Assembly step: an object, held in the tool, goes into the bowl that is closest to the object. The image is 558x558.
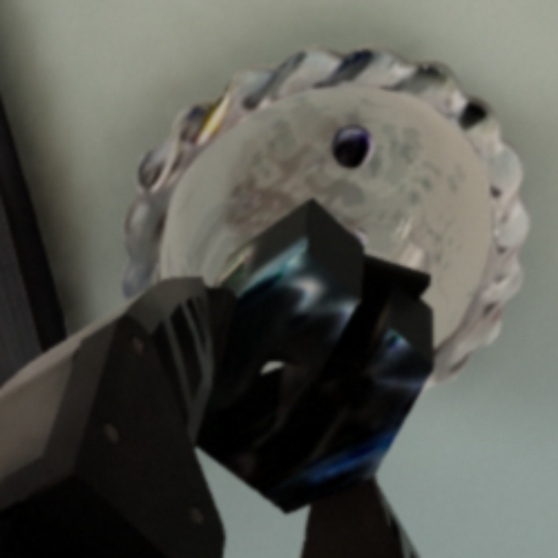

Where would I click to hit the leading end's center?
[305, 339]
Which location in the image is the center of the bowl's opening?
[331, 256]
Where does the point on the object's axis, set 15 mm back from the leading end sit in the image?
[298, 387]
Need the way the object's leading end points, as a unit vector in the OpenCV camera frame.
[0.09, -0.57, 0.82]
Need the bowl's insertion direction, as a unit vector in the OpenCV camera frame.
[-0.16, -0.44, 0.88]
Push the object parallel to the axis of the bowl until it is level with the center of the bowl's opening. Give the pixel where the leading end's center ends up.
[285, 279]
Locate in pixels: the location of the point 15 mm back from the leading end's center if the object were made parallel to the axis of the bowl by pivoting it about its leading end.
[318, 376]
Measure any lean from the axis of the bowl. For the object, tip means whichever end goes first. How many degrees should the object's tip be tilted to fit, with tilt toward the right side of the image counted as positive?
-16°
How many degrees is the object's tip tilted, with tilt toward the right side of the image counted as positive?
16°
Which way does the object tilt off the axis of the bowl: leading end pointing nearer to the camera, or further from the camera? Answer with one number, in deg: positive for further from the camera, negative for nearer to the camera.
-4
